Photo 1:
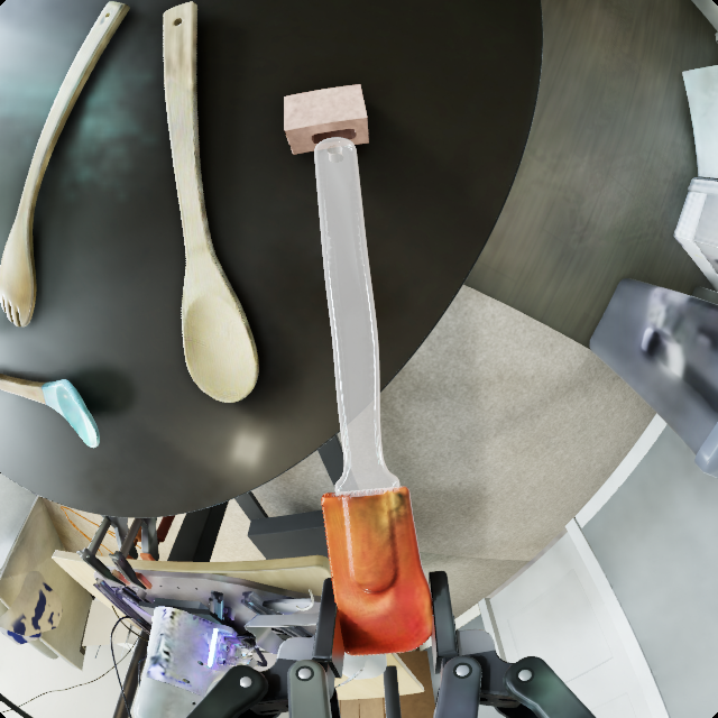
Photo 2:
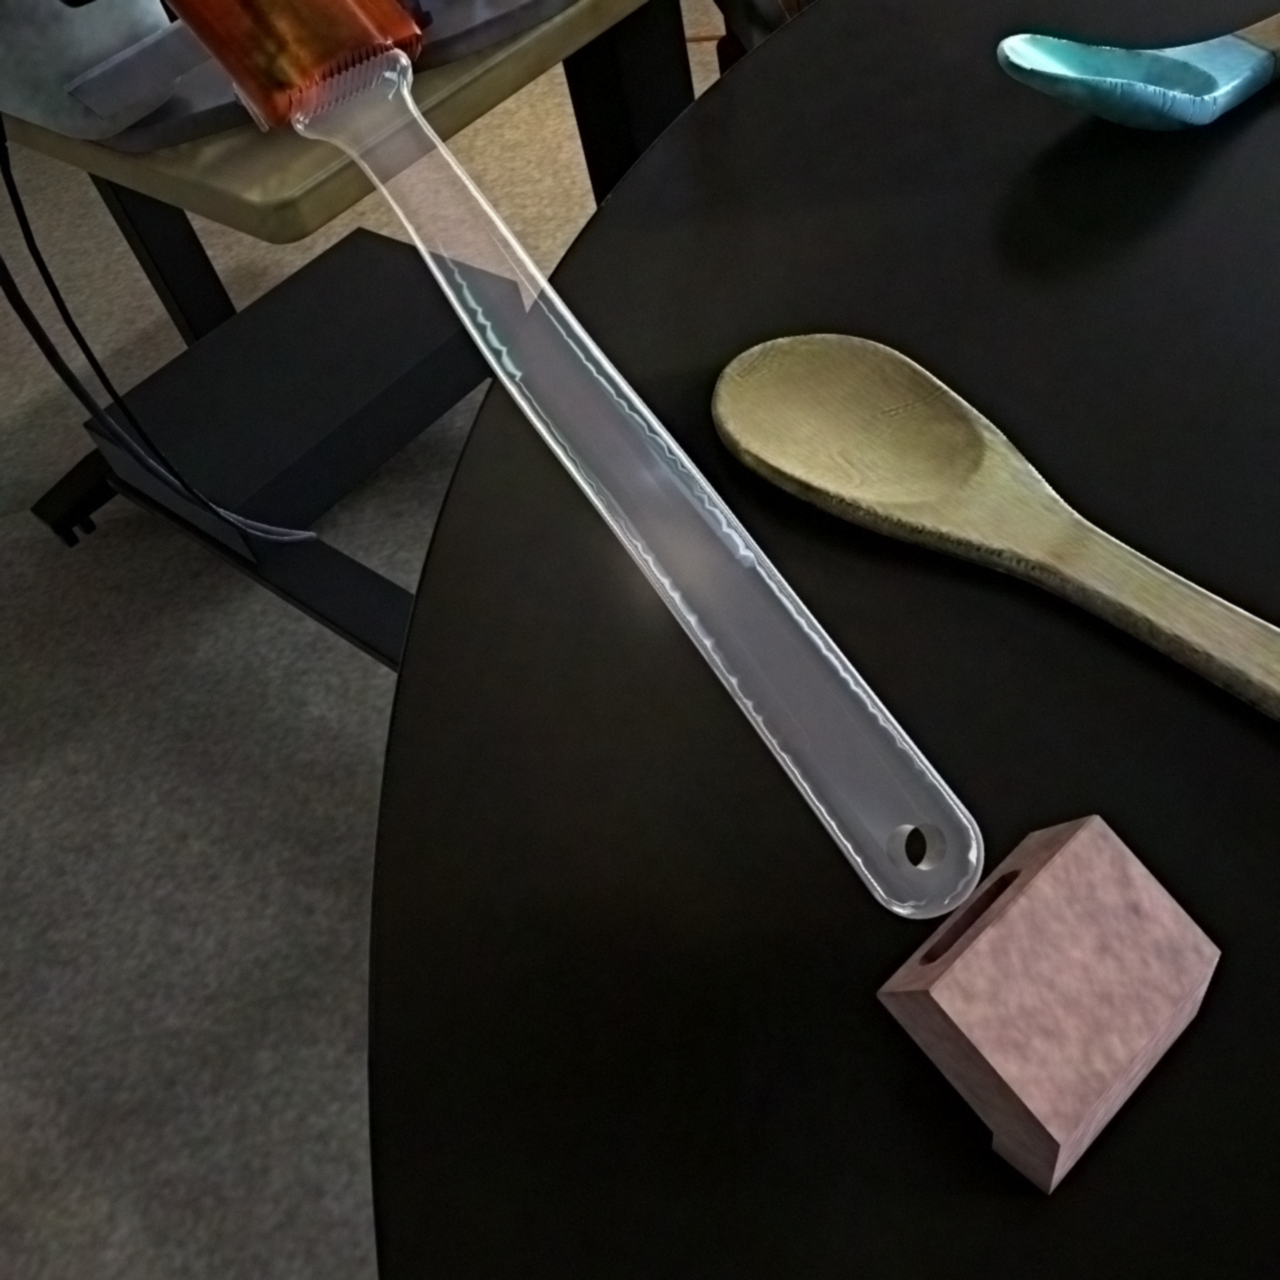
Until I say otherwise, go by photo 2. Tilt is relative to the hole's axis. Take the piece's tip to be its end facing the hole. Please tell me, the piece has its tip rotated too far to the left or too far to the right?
Too far to the left.

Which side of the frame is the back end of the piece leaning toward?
Right

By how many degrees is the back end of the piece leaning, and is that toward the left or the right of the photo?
3°, toward the right.

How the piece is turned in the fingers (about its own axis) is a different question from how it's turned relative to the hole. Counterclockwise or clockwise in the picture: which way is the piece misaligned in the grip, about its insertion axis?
clockwise

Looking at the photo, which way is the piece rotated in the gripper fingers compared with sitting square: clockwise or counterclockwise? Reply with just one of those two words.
clockwise

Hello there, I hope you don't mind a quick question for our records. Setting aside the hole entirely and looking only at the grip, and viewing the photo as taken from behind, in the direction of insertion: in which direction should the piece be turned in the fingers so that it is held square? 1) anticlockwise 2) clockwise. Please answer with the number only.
1

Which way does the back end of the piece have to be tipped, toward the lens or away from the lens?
Away from the lens

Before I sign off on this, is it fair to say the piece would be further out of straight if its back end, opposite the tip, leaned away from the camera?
No

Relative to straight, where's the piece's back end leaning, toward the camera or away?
It's leaning toward the camera.

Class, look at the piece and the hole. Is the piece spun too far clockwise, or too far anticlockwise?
clockwise
